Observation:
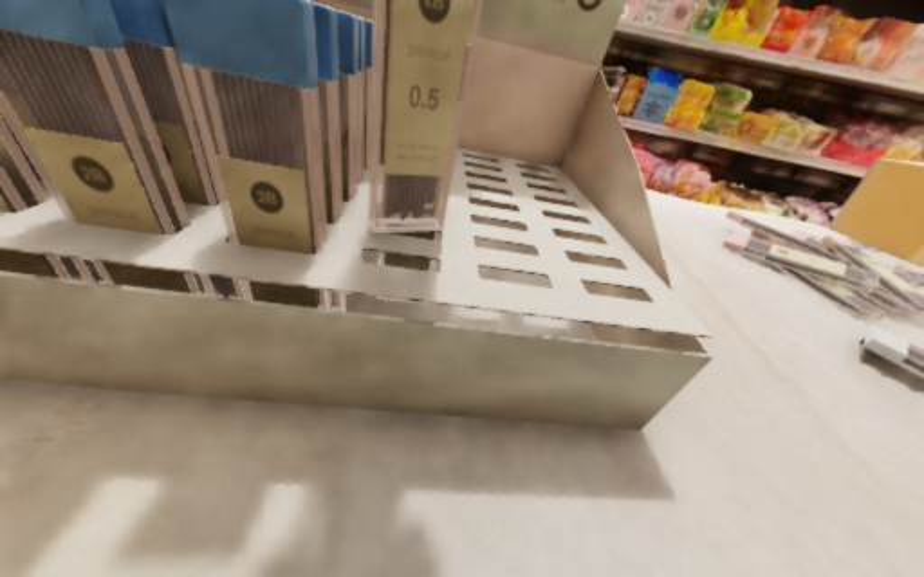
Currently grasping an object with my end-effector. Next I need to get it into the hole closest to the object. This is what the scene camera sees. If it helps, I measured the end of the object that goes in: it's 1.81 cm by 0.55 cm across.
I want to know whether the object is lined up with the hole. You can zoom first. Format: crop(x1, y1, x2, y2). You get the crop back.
crop(200, 0, 600, 400)
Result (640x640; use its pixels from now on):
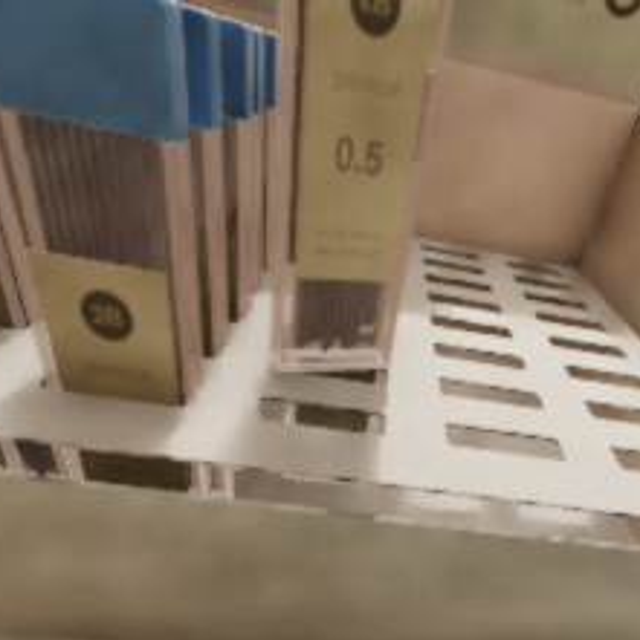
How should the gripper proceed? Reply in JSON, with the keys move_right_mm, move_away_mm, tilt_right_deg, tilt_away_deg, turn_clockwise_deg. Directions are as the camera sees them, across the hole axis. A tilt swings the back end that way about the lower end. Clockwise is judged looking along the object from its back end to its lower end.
{"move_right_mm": 0.4, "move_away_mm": 0.2, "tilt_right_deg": 0, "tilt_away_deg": 2, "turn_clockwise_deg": 21}
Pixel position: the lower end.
(331, 363)
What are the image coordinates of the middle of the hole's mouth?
(333, 368)
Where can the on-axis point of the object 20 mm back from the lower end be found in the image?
(344, 231)
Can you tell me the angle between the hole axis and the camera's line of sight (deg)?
62
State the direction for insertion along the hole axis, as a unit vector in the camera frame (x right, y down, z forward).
[-0.19, 0.78, 0.59]
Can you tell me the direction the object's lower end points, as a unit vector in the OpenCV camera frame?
[-0.20, 0.77, 0.61]
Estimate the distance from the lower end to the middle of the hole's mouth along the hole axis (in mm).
1
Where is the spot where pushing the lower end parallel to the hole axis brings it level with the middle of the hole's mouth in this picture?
(330, 369)
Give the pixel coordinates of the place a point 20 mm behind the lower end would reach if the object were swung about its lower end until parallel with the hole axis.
(344, 230)
